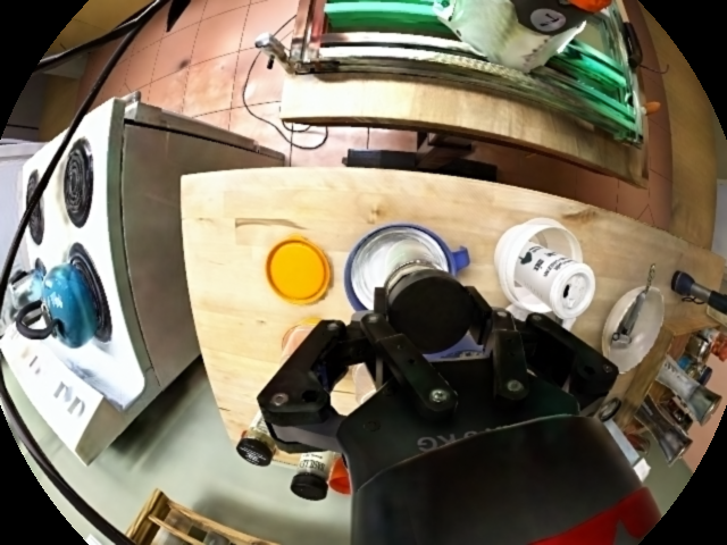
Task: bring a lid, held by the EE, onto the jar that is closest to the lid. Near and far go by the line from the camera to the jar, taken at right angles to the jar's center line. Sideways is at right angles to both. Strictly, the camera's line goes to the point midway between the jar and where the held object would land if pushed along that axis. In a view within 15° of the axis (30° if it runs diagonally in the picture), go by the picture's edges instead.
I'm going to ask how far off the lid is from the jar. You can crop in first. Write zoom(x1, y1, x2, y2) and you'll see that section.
zoom(380, 250, 500, 370)
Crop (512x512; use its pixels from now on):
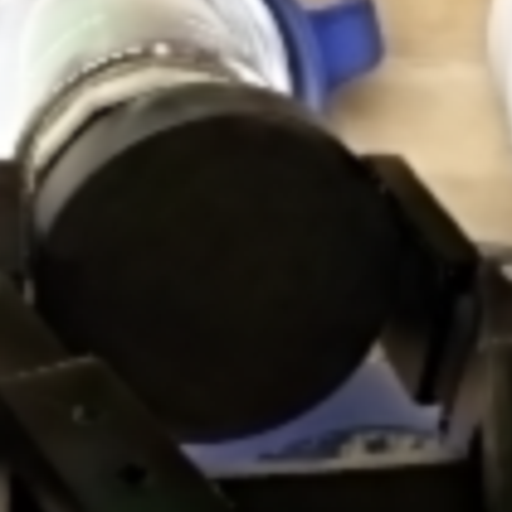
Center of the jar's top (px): [167, 215]
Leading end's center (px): [204, 250]
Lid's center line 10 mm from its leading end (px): [218, 282]
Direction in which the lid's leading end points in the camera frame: [0.04, -0.30, 0.95]
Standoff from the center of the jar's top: 17.4 mm
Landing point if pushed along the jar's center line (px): [189, 204]
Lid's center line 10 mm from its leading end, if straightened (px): [214, 281]

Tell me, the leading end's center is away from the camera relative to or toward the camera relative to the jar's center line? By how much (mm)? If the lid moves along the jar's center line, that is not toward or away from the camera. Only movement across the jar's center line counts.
Toward, 0.5 mm

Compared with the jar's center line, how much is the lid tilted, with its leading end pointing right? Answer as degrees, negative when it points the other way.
-2

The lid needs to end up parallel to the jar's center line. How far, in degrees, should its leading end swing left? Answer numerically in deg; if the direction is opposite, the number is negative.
-2

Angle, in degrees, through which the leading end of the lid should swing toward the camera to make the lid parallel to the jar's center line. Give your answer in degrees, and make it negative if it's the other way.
-2

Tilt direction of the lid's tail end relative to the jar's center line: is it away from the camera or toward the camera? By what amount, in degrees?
Away, 2 deg

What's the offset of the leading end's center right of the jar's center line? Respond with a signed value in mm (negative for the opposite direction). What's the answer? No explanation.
3.7

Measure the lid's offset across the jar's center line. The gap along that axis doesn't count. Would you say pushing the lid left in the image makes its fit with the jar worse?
No
